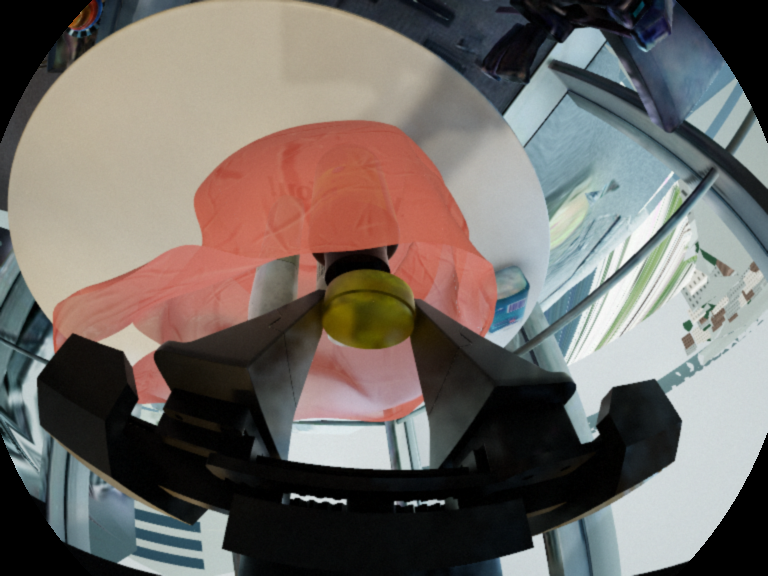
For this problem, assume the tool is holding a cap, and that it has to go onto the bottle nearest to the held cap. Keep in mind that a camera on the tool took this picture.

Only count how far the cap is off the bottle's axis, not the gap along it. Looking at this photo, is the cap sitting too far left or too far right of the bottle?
It's sitting too far right.
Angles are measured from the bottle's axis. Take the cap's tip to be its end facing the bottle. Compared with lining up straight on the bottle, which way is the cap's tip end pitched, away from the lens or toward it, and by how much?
Away from the lens, 2°
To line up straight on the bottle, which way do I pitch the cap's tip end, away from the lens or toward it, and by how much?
Toward the lens, 2°
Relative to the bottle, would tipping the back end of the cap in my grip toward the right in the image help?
Yes
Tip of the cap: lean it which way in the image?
Left
